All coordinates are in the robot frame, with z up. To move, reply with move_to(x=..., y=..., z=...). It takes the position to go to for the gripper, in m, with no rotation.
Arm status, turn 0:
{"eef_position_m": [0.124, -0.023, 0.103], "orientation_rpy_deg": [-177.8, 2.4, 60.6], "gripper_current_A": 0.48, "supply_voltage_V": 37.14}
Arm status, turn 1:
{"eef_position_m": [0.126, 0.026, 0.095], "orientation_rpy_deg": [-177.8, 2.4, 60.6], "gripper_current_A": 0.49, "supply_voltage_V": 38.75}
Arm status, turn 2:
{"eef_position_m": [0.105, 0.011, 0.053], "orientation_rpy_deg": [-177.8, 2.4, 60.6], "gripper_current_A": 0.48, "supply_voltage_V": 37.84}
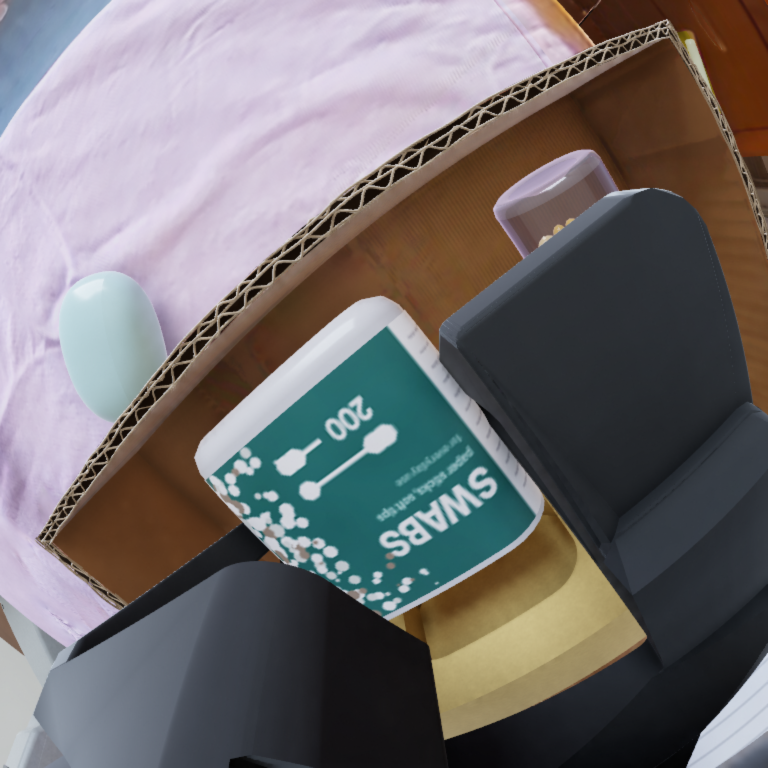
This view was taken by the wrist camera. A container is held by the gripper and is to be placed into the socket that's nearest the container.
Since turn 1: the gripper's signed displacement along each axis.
[-0.021, -0.015, -0.042]
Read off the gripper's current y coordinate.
0.011 m
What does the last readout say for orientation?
[-177.8, 2.4, 60.6]
